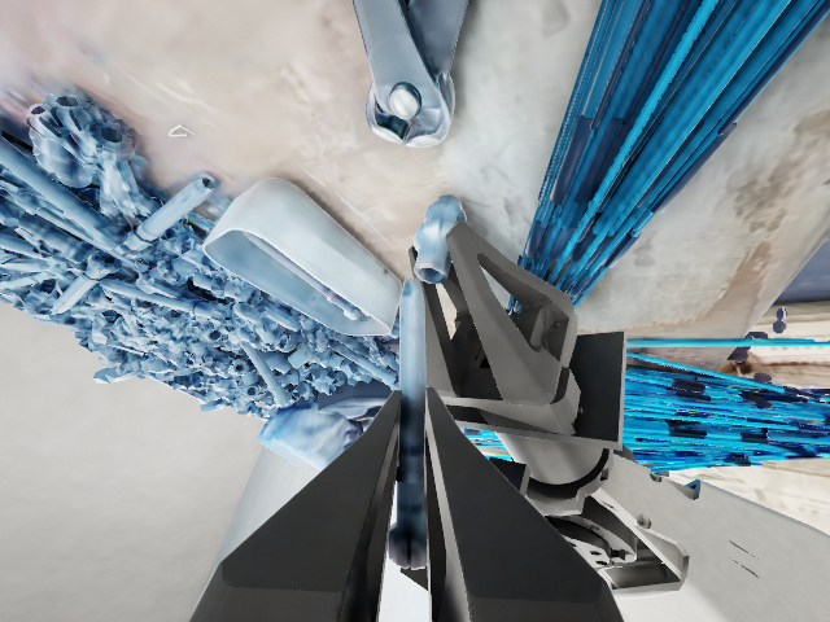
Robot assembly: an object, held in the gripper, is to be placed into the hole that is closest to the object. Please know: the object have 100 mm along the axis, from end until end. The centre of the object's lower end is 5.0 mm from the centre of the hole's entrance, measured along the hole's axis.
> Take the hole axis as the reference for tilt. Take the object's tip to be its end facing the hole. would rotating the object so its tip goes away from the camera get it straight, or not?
yes

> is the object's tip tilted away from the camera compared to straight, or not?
no

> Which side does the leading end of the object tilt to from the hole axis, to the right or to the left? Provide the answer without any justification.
Left

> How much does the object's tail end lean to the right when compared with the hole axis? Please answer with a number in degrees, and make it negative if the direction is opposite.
15

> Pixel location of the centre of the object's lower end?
[412, 280]

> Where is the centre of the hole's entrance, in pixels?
[430, 274]

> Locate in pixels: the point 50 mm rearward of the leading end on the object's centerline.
[413, 402]

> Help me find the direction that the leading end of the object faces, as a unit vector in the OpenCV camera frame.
[-0.01, -0.96, 0.27]

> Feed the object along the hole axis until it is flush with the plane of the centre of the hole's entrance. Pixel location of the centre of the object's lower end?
[414, 271]

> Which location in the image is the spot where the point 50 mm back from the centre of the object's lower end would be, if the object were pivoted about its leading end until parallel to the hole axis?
[379, 396]
